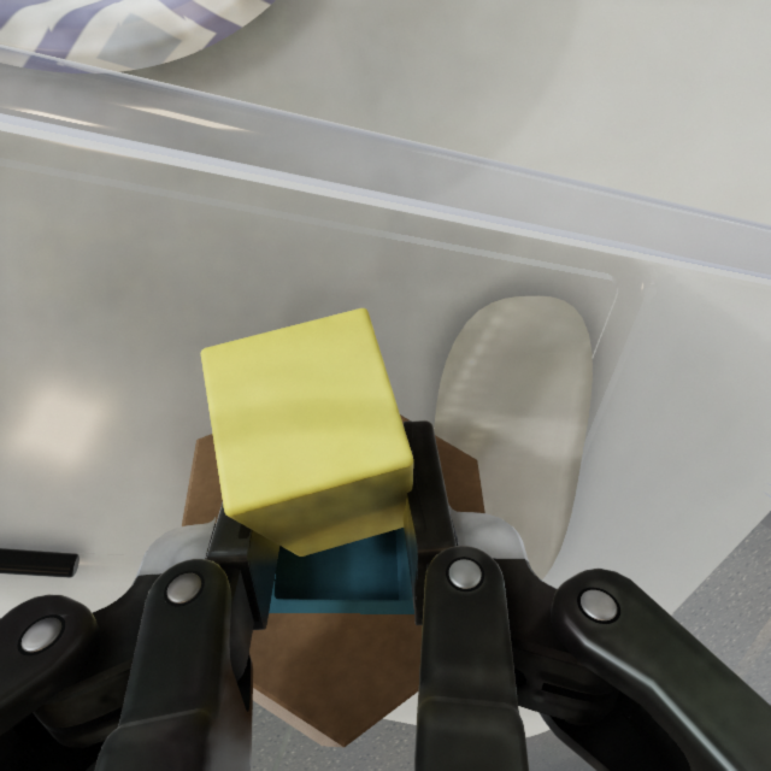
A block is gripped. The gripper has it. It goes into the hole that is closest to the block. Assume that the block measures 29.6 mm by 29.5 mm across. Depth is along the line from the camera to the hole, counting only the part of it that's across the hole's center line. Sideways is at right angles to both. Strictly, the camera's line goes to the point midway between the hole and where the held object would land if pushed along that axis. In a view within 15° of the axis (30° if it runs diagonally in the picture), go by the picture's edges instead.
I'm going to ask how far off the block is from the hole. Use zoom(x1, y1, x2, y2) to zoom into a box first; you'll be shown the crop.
zoom(150, 190, 590, 630)
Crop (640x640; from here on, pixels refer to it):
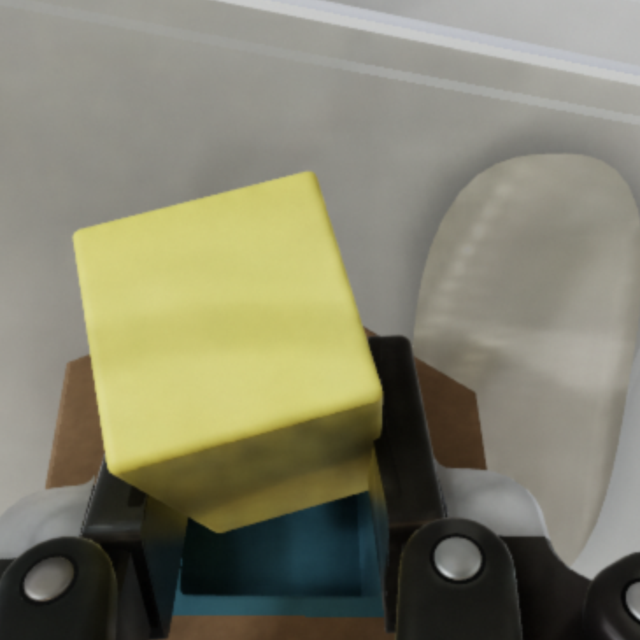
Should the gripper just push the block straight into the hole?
No. Swing the block's rear end 10.4 degrees to the right and 15.7 degrees further from the camera, pivoting on its leading end. Roll it 14.2 degrees clockwise, as seen from its rear end. Move the block 6.0 mm to the right and 7.6 mm nearer to the camera. Then push it straight in.
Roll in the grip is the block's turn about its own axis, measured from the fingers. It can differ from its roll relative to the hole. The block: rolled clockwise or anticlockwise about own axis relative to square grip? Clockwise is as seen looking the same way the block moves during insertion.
anticlockwise
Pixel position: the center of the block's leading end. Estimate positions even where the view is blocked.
[278, 430]
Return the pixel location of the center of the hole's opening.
[283, 495]
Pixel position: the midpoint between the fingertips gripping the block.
[278, 386]
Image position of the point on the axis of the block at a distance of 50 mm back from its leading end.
[233, 338]
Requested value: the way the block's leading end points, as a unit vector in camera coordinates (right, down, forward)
[0.04, 0.40, 0.92]
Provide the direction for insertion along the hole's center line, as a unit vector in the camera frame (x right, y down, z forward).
[-0.24, 0.54, 0.81]
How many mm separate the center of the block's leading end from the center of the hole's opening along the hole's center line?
7.3 mm
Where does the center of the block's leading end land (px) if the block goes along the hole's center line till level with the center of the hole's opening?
[272, 445]
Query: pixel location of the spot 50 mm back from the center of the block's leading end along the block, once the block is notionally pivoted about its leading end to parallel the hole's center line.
[345, 281]
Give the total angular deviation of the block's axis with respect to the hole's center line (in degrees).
18.8 degrees
